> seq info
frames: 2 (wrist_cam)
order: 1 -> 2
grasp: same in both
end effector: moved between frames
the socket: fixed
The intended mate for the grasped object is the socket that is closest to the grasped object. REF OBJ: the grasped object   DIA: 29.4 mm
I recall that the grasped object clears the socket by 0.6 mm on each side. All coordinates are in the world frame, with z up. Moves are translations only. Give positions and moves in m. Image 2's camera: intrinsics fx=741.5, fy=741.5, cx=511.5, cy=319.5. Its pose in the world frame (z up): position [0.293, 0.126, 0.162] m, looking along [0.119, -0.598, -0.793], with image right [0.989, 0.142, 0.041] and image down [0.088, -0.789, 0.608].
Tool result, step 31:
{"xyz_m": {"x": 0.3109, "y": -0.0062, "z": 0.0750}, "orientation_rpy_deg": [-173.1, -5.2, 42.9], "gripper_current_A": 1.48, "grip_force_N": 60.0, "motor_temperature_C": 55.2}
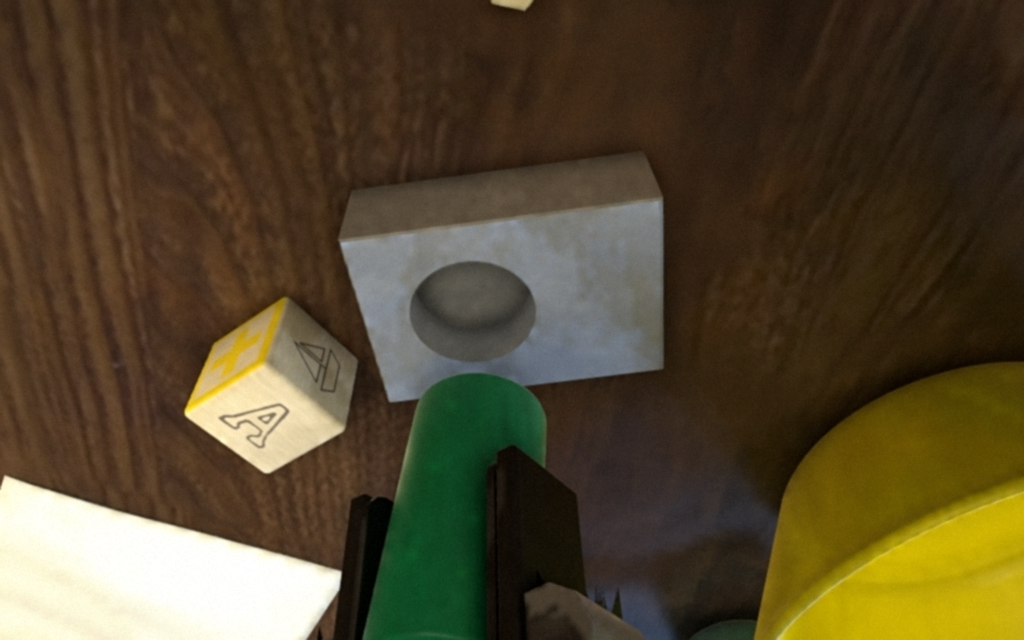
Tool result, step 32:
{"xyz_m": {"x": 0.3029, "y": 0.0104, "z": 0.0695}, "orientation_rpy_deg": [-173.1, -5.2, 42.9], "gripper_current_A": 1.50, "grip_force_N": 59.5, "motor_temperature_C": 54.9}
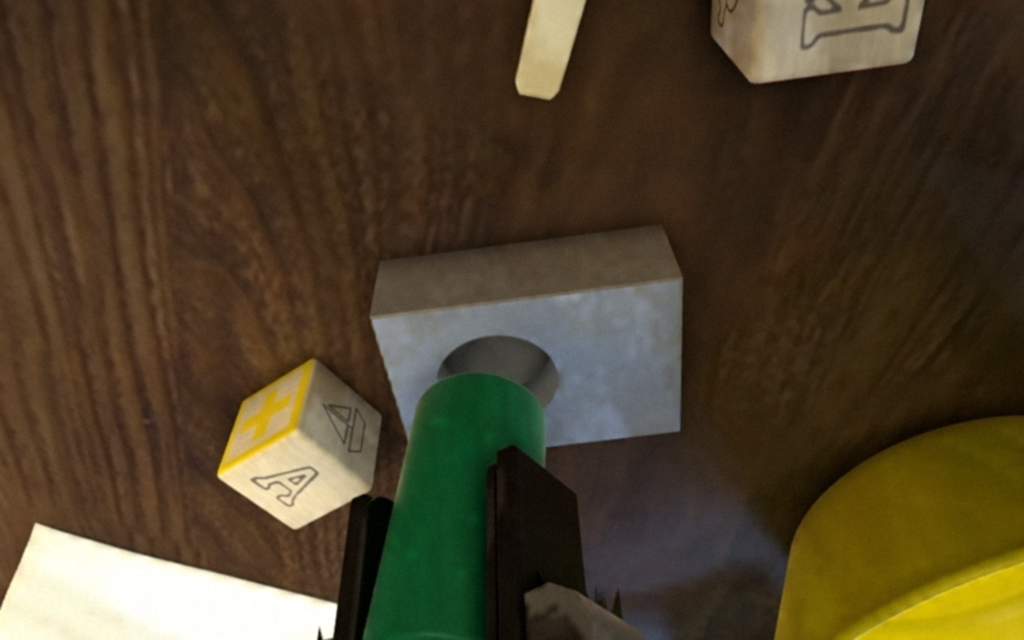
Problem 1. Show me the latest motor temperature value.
54.9 C

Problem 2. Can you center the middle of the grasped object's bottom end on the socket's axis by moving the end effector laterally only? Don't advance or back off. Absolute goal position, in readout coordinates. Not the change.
{"x": 0.3079, "y": 0.0041, "z": 0.0695}

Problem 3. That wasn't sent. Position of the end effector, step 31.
{"x": 0.3109, "y": -0.0062, "z": 0.0750}
